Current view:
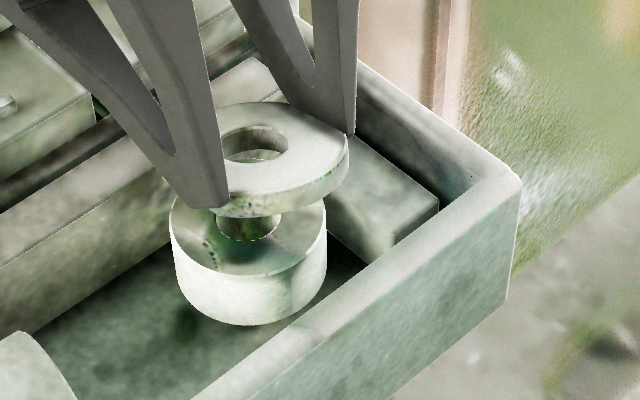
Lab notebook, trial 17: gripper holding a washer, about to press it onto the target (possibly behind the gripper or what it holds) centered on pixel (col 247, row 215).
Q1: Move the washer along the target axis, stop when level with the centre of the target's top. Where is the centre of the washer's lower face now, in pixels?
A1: [258, 212]
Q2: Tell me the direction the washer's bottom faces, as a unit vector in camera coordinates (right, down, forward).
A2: [0.06, 0.85, 0.52]
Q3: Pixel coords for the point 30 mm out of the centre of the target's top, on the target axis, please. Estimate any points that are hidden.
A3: [240, 133]
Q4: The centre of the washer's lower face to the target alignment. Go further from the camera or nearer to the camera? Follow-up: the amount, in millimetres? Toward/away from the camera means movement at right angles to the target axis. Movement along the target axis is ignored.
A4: 0.6 mm nearer
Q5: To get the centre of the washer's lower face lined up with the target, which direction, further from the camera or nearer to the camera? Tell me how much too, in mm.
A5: 0.6 mm nearer
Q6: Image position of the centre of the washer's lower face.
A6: [255, 168]
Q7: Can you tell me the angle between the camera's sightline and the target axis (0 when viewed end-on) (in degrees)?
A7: 41
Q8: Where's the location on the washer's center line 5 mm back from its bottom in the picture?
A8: [253, 151]
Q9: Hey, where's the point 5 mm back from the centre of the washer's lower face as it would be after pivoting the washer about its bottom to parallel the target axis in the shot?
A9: [254, 154]
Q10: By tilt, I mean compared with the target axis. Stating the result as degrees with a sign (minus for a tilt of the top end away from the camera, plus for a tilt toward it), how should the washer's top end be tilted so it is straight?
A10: +17°
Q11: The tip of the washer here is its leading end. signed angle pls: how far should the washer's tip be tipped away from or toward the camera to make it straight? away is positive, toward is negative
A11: +17°
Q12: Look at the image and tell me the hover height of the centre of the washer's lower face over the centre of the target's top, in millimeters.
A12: 16.4
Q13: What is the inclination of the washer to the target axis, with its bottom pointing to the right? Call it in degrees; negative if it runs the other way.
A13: +1
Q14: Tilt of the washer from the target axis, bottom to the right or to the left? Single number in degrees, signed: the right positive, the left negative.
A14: +1
